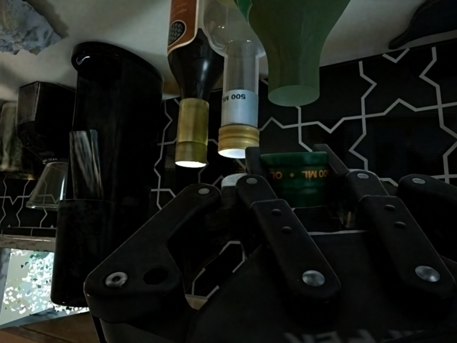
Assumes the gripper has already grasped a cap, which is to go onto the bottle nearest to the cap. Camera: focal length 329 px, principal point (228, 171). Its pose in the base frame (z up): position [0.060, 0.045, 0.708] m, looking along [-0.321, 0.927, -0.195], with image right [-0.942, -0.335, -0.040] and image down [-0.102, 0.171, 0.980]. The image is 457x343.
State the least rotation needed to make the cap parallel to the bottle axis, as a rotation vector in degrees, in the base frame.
[10, 8, 0]
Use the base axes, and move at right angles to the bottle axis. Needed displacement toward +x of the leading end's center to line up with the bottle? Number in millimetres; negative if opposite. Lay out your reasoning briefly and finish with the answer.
Move to the right ≈ 0.1 mm, along [-0.86, -0.51, 0.00]
Move further from the camera ≈ 7.7 mm, along [-0.51, 0.86, 0.00]
x: 0.1 × -0.86 + 7.7 × -0.51 = -4.0 mm
=> -4.0
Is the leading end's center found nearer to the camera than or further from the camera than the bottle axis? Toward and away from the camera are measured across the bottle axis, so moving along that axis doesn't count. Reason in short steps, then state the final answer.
Leading end at (293, 153), bottle at (293, 96)
Gap along the axis ≈ 31.2 mm
Pushed straight on, it lands at (293, 89)
Its miss has a component of 6.8 px nearer to the camera
Scale that way ≈ 0.88 px/mm
Offset = 6.8 / 0.88 = 7.7 mm
=> nearer
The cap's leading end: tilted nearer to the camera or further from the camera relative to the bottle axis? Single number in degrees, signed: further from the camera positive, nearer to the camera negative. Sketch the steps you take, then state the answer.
If it were straight, the cap would be seen about 75° from end-on
It's seen about 89° from end-on
Its tail end leans 89 - 75 = 14° further from the camera, so its leading end points nearer to the camera
=> -14
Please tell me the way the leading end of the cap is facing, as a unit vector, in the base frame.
[0.14, -0.18, -0.97]
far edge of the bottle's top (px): (293, 106)
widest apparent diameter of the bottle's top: 52 px
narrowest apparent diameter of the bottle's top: 21 px
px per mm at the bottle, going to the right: 2.0
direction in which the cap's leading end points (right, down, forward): [-0.04, -1.00, -0.02]
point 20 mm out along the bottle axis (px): (293, 135)
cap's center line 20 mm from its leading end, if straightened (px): (292, 196)
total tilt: 13 degrees
